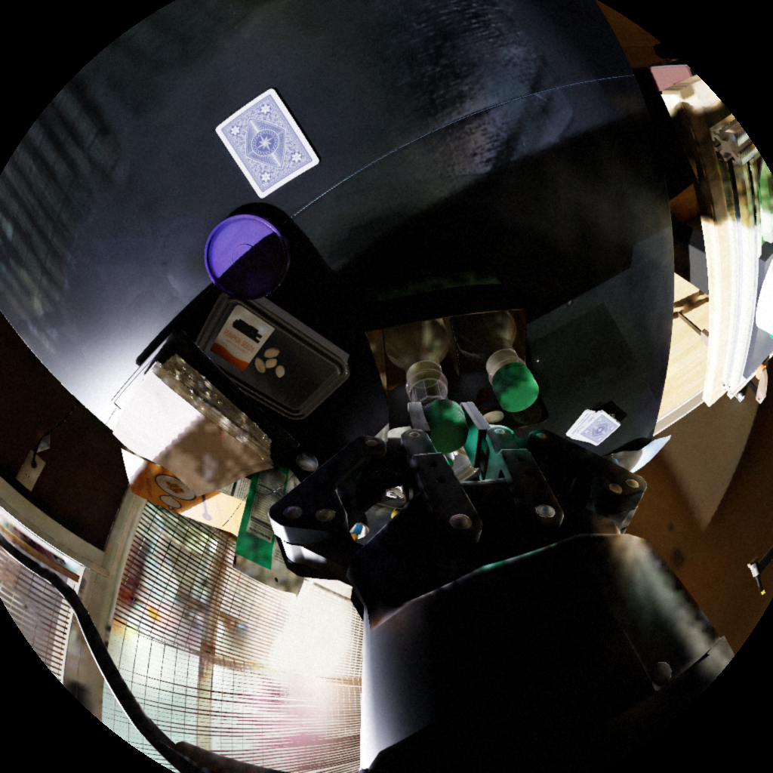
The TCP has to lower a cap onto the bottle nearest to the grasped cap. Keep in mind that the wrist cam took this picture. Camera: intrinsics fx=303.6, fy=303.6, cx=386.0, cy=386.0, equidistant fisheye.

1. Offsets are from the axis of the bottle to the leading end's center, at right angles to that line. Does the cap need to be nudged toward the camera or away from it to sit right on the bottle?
Toward it
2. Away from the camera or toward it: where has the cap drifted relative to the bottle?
Away from it
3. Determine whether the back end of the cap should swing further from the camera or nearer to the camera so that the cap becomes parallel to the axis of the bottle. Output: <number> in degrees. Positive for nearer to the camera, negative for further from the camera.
-7
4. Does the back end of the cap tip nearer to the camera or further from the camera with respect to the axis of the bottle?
Nearer
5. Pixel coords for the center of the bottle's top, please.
(431, 408)
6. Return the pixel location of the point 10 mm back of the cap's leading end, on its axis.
(443, 428)
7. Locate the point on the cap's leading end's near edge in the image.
(437, 399)
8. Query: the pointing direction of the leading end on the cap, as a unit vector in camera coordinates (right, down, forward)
[-0.01, -0.56, 0.83]
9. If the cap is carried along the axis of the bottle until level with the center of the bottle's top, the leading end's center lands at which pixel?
(439, 410)
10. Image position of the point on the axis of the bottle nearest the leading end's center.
(432, 414)
